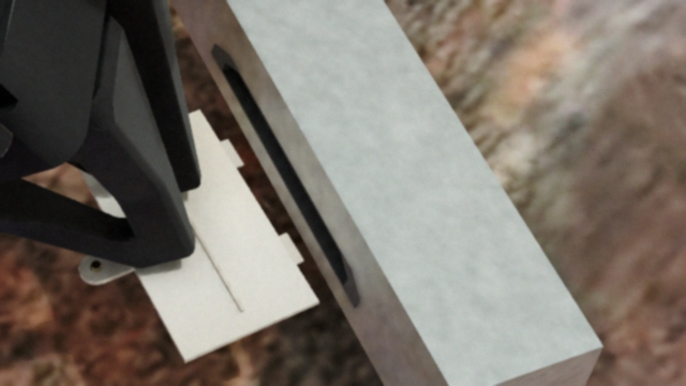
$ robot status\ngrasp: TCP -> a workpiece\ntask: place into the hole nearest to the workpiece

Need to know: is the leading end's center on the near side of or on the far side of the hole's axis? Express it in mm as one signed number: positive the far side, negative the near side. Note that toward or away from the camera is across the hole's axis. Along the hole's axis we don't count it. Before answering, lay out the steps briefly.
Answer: Leading end at (265, 198), hole at (284, 167)
Gap along the axis ≈ 2.3 mm
Pushed straight in, it lands at (274, 196)
Its miss has a component of 16.4 px to the far side
Scale that way ≈ 2.28 px/mm
Offset = 16.4 / 2.28 = 7.2 mm
Answer: 7.2

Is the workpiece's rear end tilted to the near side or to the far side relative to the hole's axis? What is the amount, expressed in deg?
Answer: Far side, 13°

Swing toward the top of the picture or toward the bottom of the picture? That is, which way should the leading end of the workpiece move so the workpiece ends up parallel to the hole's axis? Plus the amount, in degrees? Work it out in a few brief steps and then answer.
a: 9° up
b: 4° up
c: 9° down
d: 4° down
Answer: Leading end at (265, 198)
30 mm back along its center line: (140, 250)
If it were straight, that would be at (143, 227)
The difference has a component of 21.4 px toward the bottom of the picture
At about 4.73 px/mm, that's 21.4 / 4.73 = 4.5 mm
Its rear end leans asin(4.5 / 30) = 9° that way, so its leading end points toward the top of the picture
Answer: c

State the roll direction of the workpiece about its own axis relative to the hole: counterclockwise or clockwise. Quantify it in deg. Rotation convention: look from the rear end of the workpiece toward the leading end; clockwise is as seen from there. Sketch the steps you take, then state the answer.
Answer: Across its leading end, its midline runs from (228, 139) to (304, 261)
Matched to the hole, that would run from (228, 134) to (303, 265)
So it's rolled about 6° counterclockwise
Answer: Counterclockwise, 6°
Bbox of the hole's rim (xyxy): [222, 68, 347, 278]
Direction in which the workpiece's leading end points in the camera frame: [0.87, -0.37, 0.32]
